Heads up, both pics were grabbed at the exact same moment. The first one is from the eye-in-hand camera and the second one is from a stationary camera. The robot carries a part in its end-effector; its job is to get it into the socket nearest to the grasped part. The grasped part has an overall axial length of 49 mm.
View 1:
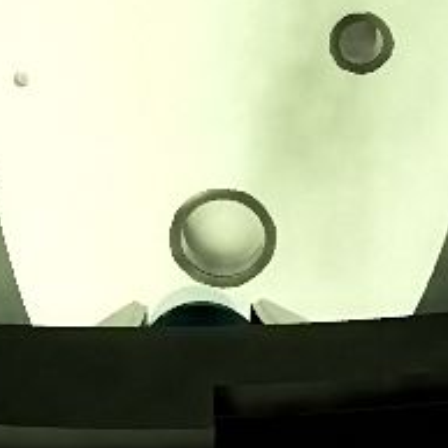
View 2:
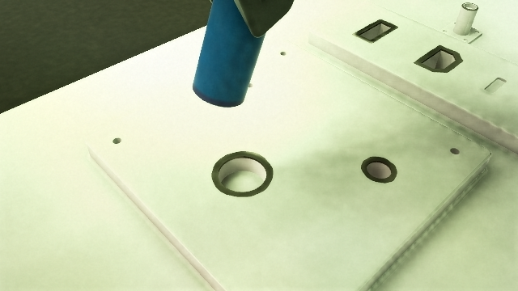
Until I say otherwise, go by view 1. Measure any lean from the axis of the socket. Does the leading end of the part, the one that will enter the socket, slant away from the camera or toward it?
away
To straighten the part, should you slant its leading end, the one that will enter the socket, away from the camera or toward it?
toward
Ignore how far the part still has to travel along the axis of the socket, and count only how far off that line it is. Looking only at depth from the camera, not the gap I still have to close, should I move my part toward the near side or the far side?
Toward the near side.
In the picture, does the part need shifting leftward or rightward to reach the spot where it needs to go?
It needs shifting rightward.
